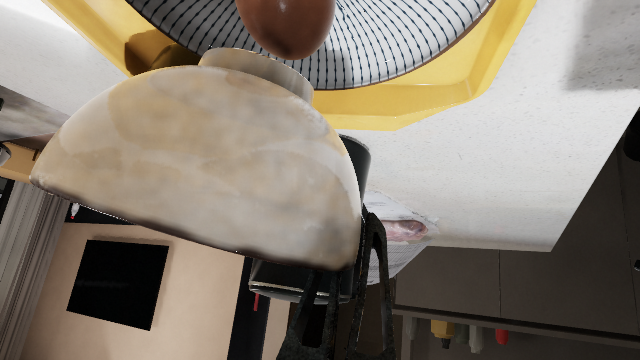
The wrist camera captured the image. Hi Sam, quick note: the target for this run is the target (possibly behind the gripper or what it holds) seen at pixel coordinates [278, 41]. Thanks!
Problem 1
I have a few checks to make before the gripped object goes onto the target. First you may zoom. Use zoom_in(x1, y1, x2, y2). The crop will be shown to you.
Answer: zoom_in(140, 0, 450, 310)
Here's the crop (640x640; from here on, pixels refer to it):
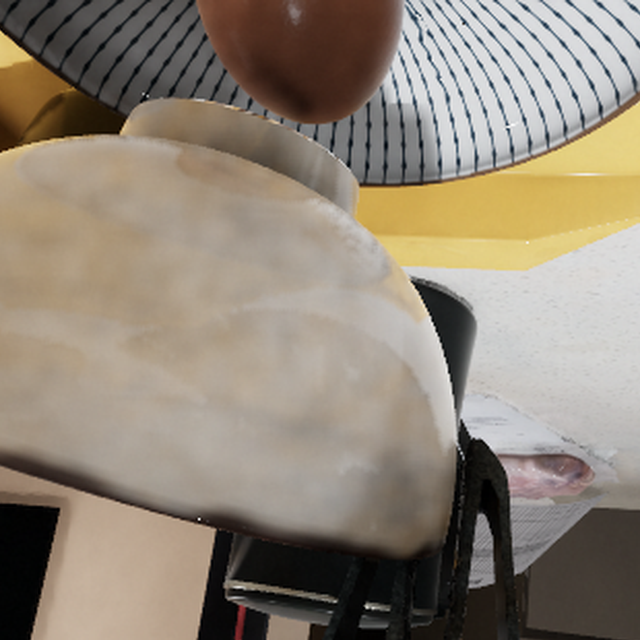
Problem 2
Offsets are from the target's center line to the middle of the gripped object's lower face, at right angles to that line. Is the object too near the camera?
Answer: No
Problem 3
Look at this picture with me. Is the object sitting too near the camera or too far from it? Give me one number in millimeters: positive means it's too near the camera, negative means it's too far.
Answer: -5 mm
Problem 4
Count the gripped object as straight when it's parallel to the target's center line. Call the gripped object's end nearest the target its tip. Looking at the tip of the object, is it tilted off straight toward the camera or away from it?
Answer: Toward
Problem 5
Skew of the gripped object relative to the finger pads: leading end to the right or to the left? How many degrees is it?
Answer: 6° right
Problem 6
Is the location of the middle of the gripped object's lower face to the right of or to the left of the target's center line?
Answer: Left
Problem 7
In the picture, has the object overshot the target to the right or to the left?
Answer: It has overshot to the left.
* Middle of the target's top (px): (286, 84)
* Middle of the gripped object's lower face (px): (248, 156)
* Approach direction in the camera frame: [0.12, -0.95, 0.29]
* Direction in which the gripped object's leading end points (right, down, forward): [0.24, -0.96, 0.11]
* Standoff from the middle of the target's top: 15 mm
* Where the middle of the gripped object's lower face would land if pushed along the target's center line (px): (260, 92)
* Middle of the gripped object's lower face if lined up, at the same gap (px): (275, 149)
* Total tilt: 12°
